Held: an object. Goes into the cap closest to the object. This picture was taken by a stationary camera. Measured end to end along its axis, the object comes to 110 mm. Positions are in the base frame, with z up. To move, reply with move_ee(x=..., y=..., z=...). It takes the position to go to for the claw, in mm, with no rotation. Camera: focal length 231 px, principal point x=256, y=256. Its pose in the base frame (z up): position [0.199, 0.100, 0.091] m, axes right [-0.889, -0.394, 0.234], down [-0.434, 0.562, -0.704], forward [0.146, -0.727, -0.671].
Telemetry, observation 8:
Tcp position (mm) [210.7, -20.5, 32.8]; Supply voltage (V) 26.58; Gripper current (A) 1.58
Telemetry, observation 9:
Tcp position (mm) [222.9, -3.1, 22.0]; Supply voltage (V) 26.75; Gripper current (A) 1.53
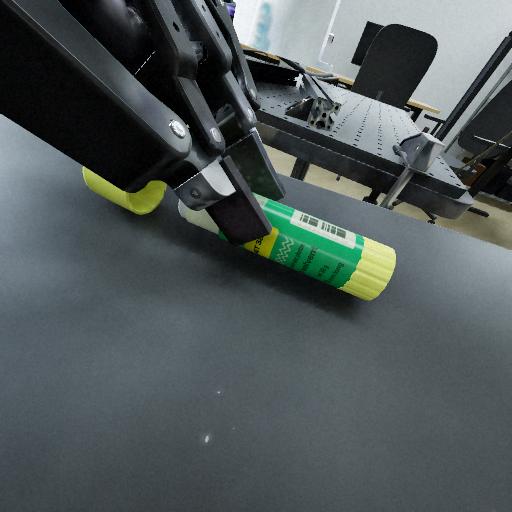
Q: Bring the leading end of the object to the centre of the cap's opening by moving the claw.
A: move_ee(x=244.8, y=4.5, z=19.9)
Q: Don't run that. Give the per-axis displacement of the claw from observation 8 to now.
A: [12.2, 17.4, -10.8]
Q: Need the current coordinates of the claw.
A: [222.9, -3.1, 22.0]
